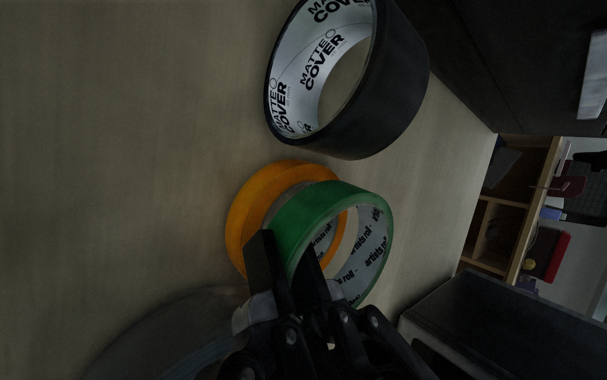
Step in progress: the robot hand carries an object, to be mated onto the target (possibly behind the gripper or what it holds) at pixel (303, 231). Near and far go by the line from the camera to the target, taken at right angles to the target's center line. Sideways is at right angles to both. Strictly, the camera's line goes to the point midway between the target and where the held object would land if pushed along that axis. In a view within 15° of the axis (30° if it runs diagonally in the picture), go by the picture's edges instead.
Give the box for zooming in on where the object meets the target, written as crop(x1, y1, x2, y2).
crop(170, 100, 430, 360)
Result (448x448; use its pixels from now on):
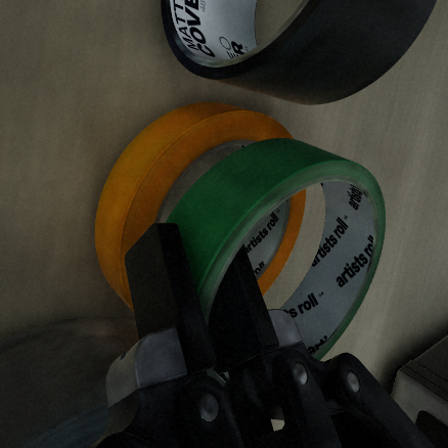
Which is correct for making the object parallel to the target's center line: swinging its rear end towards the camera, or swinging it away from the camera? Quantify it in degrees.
away, 1°
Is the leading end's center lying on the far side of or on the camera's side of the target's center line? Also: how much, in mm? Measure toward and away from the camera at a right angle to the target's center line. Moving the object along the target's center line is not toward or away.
camera's side, 11.7 mm
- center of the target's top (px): (229, 226)
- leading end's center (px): (255, 251)
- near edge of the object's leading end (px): (173, 205)
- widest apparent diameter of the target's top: 241 px
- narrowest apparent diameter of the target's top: 167 px
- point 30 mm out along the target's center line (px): (277, 254)
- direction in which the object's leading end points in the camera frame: [-0.58, -0.31, 0.75]
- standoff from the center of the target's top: 28.6 mm
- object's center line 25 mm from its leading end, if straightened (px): (306, 282)
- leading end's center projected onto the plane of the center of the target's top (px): (210, 224)
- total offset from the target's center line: 12.2 mm
